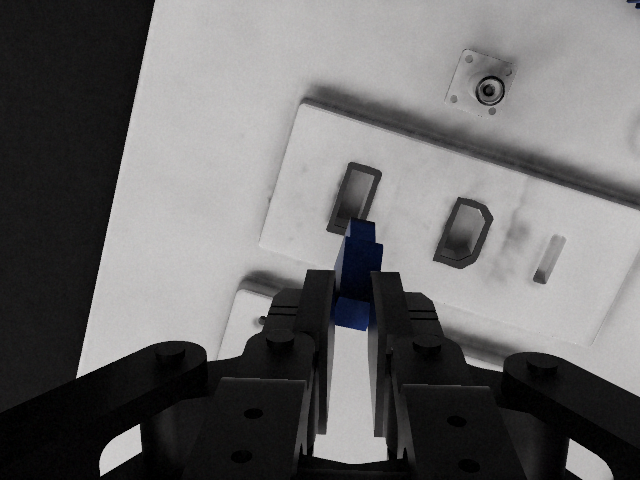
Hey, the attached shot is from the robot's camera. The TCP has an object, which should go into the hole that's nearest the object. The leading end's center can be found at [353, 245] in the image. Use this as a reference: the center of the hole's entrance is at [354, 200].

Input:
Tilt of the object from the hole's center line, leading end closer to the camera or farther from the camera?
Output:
Closer
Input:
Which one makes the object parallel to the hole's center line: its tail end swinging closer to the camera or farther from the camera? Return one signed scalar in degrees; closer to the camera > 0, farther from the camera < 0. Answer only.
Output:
19.2
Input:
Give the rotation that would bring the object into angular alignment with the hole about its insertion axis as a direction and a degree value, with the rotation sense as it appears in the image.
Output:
clockwise 2.9 deg
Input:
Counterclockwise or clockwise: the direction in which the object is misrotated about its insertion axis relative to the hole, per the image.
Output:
counterclockwise
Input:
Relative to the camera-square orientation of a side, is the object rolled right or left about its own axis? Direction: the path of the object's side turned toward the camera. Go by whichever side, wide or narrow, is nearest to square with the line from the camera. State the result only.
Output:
Right
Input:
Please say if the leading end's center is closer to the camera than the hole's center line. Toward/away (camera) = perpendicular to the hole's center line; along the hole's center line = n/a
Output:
No
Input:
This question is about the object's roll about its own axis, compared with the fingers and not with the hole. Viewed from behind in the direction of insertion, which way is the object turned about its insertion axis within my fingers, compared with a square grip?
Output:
Clockwise
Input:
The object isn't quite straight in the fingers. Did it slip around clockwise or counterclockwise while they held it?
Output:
It slipped around clockwise, 13.9 degrees.
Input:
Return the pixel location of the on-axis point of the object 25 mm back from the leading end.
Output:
[352, 311]
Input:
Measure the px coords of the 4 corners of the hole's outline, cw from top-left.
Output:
[352, 168], [375, 175], [355, 232], [333, 225]
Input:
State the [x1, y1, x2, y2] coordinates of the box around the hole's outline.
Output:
[333, 168, 375, 232]
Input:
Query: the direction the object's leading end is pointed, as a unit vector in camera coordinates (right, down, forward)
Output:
[0.05, -0.63, 0.78]
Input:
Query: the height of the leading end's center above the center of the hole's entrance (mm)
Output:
32.9 mm
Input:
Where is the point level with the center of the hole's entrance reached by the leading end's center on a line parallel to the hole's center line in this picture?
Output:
[353, 210]
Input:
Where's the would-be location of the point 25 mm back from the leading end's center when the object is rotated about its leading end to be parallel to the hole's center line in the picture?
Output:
[354, 282]
